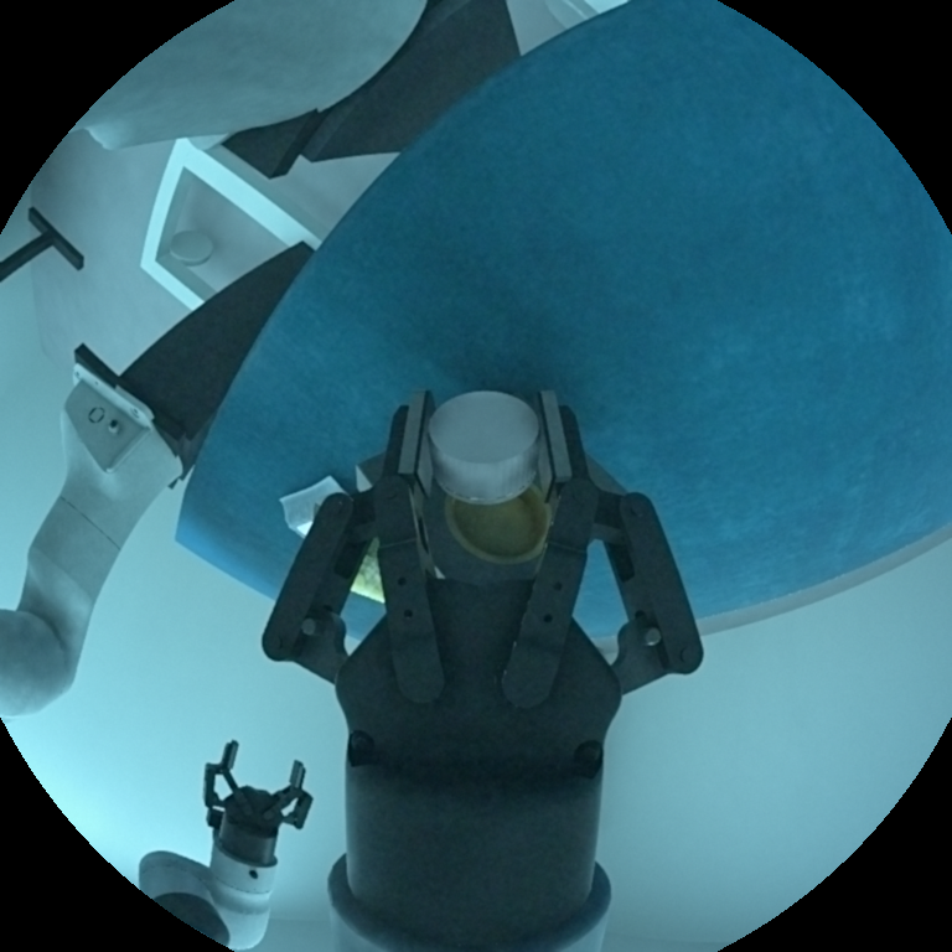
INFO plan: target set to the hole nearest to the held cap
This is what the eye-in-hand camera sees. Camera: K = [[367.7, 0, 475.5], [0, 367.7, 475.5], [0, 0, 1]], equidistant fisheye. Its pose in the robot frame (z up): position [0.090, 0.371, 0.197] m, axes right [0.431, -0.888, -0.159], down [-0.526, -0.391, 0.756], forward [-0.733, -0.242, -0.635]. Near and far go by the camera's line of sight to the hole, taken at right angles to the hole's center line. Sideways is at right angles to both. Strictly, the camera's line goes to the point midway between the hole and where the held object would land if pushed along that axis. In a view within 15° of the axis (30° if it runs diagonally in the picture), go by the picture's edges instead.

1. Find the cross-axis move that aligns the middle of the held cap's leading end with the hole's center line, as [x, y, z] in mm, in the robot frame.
[3.7, -15.3, -3.0]

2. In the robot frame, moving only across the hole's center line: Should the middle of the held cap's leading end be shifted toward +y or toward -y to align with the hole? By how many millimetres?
15.3 mm -y

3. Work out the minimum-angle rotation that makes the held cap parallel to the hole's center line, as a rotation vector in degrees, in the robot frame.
[0, -1, -15]

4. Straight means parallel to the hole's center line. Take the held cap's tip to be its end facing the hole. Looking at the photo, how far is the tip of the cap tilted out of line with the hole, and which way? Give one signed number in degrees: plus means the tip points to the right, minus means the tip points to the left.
14°

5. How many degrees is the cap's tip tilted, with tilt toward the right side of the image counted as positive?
14°

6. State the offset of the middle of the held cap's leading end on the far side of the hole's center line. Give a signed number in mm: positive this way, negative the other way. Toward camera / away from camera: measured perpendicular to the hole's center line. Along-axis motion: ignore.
-6.0
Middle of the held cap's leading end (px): x=485, y=463
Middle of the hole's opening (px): x=501, y=512
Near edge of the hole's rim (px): x=484, y=552
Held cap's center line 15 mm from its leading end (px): x=484, y=435
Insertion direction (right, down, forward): [-0.21, 0.60, 0.77]
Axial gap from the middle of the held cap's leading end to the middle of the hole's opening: 34.1 mm
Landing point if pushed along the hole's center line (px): x=468, y=509
